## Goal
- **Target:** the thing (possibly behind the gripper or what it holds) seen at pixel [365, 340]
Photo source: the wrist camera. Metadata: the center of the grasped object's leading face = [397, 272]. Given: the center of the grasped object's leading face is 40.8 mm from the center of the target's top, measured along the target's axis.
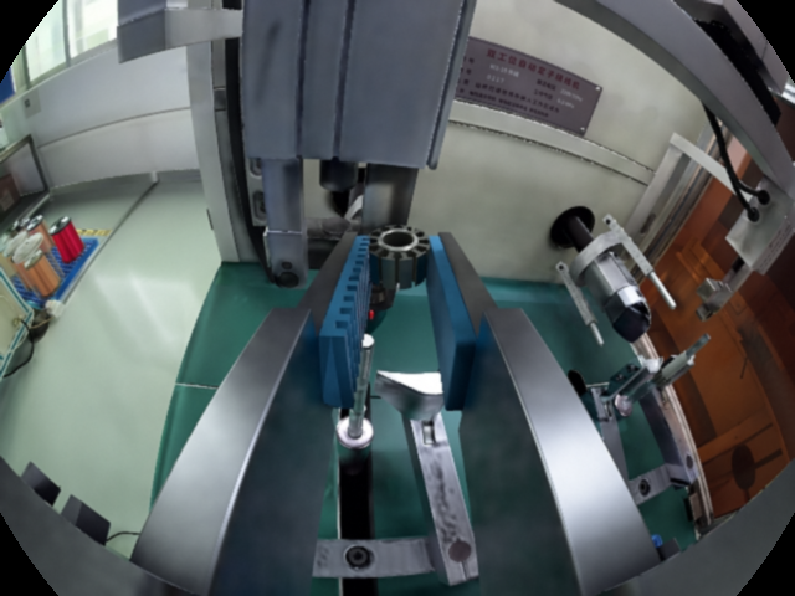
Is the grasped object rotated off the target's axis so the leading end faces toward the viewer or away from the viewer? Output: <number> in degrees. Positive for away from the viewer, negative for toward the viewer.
-4
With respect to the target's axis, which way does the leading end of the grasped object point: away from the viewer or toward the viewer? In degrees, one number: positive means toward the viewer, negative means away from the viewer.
4
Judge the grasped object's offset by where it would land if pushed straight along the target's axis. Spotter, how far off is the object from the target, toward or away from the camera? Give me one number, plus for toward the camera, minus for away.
+3 mm
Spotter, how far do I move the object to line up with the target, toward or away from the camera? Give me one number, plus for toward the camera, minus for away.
-3 mm
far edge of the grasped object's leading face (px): [400, 254]
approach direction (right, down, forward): [-0.15, 0.67, 0.73]
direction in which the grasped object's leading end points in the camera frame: [0.00, 0.73, 0.68]
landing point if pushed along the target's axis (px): [381, 349]
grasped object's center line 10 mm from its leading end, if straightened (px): [403, 244]
